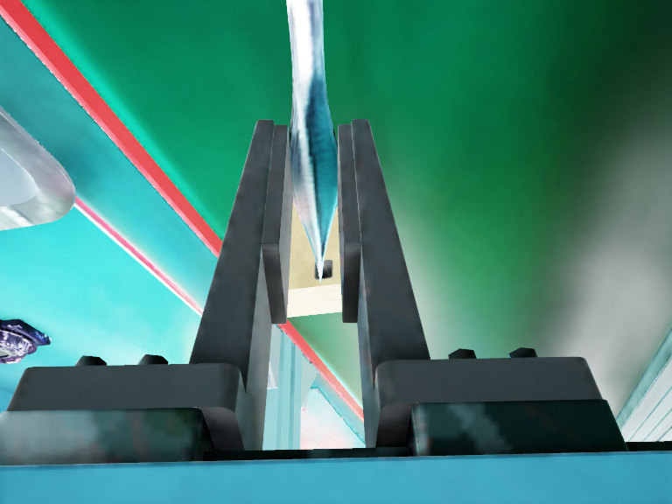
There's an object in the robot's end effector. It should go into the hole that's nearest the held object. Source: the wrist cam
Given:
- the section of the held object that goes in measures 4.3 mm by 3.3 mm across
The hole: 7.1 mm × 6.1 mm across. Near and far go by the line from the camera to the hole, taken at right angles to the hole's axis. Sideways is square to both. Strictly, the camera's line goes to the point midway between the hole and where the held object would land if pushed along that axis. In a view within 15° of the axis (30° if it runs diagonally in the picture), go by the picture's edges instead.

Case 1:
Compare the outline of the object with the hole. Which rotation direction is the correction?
Clockwise

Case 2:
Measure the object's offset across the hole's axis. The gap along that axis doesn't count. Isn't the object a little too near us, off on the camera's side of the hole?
Yes

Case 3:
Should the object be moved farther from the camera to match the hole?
Yes

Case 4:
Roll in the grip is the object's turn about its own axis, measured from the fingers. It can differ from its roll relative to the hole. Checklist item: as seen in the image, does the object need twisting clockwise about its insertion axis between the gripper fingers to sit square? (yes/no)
Yes

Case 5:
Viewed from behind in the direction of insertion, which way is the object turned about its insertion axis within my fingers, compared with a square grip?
Anticlockwise

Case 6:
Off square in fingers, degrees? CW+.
-10°

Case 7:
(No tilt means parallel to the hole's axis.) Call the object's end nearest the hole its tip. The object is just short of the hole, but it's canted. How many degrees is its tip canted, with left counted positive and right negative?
+12°

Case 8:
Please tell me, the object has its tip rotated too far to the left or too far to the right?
Too far to the left.

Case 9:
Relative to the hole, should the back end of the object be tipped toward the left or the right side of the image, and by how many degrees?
Toward the left side, 12 degrees
